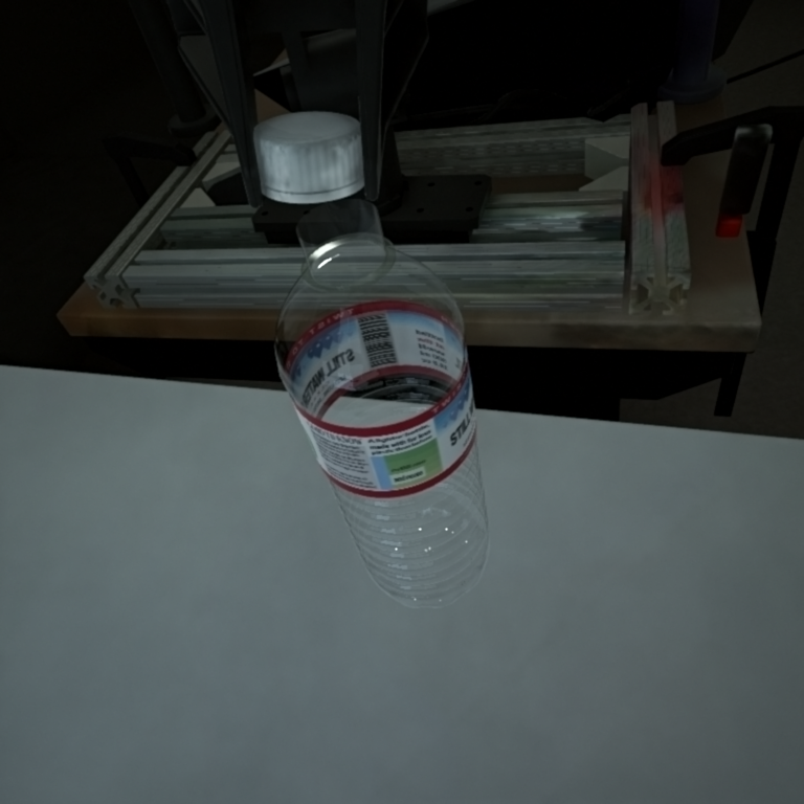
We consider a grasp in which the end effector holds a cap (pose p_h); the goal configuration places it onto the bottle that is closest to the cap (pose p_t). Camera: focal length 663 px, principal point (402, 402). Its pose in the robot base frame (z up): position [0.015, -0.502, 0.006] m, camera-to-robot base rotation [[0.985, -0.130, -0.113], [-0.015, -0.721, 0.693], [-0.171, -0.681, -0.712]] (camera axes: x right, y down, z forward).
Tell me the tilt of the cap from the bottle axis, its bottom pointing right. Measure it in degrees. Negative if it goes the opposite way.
-10

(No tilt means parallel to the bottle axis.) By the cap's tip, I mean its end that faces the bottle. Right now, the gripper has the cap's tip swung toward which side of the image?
Left

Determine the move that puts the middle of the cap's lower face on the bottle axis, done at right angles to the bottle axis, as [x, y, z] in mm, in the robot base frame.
[2.0, 7.2, 0.0]

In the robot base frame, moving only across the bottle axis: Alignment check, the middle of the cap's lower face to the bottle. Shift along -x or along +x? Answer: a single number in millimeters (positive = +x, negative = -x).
2.0

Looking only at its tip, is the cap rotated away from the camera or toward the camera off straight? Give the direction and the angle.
Toward the camera, 5°

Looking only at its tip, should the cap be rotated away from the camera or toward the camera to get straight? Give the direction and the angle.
Away from the camera, 5°

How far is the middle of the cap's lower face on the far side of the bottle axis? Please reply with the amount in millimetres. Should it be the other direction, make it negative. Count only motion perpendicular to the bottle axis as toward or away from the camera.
-6.6

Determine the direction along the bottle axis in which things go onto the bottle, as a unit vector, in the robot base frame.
[0.00, 0.00, -1.00]

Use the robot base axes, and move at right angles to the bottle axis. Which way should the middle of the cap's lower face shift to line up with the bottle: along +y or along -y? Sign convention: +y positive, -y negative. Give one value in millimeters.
7.2
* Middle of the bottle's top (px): (347, 259)
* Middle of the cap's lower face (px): (313, 182)
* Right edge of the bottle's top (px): (394, 246)
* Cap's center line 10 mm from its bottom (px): (308, 143)
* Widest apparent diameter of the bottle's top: 97 px
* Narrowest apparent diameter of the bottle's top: 53 px
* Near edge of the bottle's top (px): (355, 286)
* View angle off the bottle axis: 58°
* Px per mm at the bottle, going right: 3.3
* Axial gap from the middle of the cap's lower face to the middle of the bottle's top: 29.9 mm
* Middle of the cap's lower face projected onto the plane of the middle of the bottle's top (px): (340, 273)
